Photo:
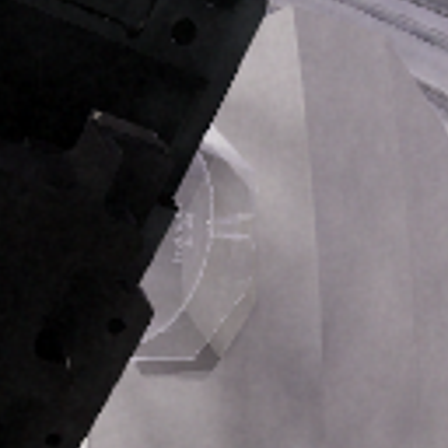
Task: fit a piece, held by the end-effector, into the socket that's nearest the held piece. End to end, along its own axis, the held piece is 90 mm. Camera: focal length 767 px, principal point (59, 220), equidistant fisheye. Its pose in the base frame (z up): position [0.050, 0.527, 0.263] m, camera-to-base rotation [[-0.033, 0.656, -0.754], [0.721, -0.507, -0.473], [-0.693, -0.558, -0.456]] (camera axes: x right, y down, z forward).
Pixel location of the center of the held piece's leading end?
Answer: (170, 241)
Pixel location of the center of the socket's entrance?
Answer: (167, 256)
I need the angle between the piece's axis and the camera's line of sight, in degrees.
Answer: 51
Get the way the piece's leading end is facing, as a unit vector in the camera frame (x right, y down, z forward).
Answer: [0.84, 0.19, 0.50]
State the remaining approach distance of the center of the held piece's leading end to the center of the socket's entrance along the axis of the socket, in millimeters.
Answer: 14.2 mm
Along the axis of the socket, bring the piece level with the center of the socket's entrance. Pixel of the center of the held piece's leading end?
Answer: (210, 241)
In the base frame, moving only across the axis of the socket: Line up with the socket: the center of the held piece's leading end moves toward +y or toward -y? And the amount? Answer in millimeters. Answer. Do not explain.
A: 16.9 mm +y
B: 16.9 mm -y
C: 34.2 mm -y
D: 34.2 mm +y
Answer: B
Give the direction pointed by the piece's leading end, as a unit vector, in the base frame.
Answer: [-0.29, 0.28, -0.92]
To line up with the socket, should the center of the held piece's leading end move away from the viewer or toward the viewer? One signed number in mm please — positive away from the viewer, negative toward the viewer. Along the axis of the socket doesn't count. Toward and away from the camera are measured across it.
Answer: 18.8
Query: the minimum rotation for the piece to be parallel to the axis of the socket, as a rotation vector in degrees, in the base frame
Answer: [6, 7, 0]
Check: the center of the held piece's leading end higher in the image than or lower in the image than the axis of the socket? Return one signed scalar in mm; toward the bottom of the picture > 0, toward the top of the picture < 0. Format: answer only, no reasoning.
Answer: -4.2
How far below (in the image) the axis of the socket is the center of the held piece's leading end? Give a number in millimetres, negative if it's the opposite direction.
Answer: -4.2
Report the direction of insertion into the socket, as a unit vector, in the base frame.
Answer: [-0.39, 0.37, -0.85]
